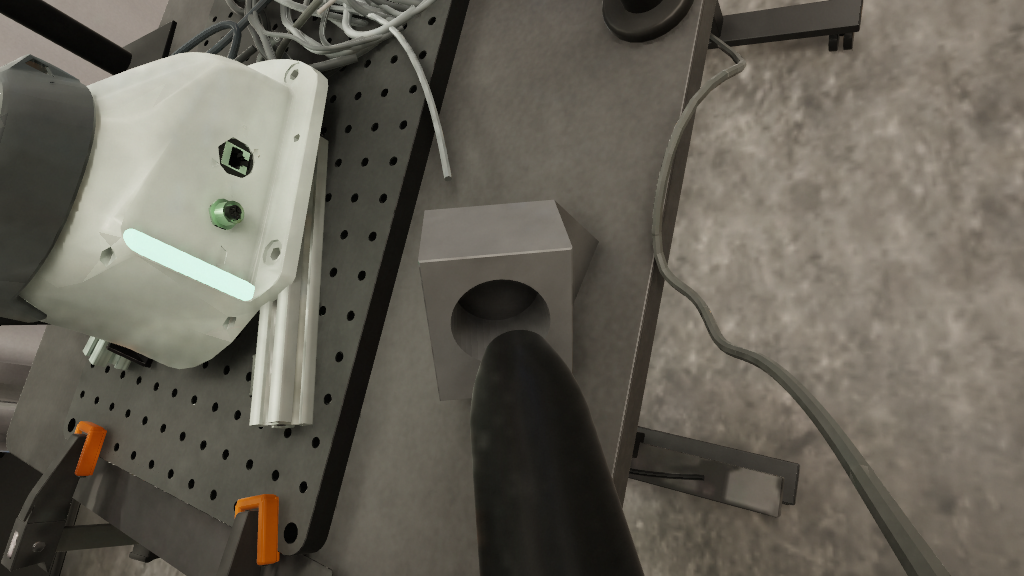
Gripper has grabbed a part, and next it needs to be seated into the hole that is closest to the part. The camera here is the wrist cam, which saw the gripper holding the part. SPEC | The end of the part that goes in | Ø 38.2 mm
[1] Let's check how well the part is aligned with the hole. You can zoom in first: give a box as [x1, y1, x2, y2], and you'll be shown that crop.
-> [300, 70, 750, 520]
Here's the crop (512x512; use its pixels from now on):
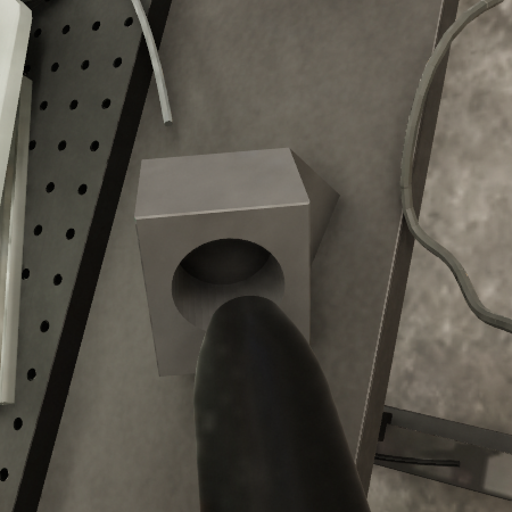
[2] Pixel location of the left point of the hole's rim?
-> [171, 295]
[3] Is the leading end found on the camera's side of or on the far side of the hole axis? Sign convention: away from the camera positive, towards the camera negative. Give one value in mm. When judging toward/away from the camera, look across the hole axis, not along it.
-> 4.7
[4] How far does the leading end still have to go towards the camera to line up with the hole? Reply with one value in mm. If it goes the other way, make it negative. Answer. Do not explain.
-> 4.7
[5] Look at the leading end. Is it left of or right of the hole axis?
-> Right
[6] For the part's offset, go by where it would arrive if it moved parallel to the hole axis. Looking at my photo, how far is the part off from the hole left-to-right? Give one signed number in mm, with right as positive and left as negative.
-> +4.6 mm
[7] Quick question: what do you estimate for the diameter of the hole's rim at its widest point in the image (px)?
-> 114 px
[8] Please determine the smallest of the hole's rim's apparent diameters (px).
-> 95 px
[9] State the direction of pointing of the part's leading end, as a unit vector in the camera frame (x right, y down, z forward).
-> [-0.11, -0.52, 0.85]
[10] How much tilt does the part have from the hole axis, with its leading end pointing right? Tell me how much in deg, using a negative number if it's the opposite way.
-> -1
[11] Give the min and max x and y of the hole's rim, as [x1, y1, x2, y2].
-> [171, 238, 284, 333]
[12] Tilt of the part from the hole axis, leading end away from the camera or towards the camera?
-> Towards
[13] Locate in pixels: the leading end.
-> [246, 324]
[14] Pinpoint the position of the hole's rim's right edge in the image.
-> [285, 280]
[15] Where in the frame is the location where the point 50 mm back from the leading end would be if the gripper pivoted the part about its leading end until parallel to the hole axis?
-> [263, 438]
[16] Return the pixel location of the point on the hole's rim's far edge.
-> [234, 333]
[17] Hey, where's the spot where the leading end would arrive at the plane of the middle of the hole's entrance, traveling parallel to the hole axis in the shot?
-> [243, 297]
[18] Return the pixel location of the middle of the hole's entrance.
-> [228, 288]
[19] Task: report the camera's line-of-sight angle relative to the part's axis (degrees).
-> 38°
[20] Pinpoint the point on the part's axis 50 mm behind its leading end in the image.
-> [268, 440]
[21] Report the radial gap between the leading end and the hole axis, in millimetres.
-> 6.6 mm
